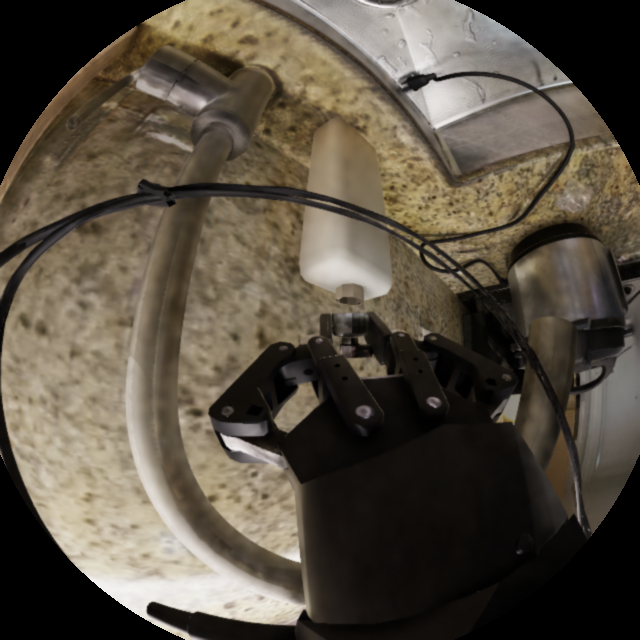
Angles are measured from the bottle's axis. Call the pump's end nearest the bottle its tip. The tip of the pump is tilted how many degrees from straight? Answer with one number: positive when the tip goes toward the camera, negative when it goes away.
+18°
